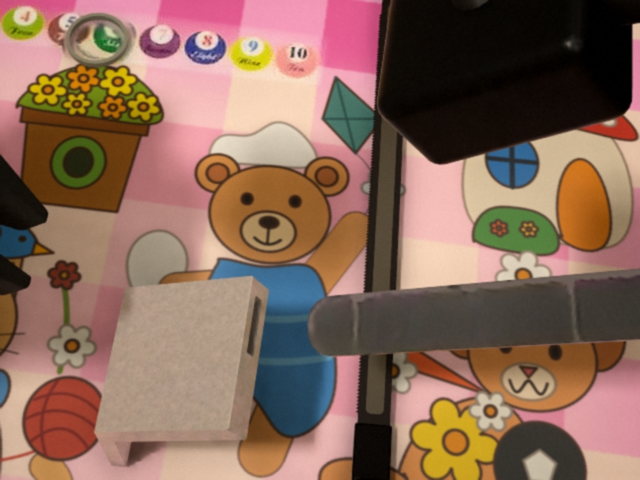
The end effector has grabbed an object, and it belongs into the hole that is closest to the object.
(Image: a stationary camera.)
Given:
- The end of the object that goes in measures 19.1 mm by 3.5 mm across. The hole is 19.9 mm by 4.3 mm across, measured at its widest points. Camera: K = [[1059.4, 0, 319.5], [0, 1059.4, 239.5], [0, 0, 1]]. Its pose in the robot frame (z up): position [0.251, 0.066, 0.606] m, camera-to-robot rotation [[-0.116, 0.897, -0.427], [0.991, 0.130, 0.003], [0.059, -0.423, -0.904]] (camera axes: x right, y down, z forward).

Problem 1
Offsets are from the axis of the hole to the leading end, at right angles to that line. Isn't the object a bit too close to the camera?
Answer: No
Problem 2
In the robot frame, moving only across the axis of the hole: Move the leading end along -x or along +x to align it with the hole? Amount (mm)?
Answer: -x, 0.6 mm
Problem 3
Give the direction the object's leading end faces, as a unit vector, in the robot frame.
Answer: [0.00, -0.86, -0.50]
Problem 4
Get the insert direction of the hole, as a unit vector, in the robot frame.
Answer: [0.00, -0.87, -0.49]
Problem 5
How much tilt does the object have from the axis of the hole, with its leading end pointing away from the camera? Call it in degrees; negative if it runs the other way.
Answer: 0.6
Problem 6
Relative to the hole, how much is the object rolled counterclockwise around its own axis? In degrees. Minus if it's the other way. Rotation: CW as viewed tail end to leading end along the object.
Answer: 14.7
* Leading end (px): [309, 327]
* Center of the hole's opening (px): [254, 326]
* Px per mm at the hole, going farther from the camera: 1.6
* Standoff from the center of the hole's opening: 19.0 mm
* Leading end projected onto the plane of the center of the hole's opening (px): [258, 330]
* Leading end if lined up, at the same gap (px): [306, 322]
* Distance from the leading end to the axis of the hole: 2.6 mm
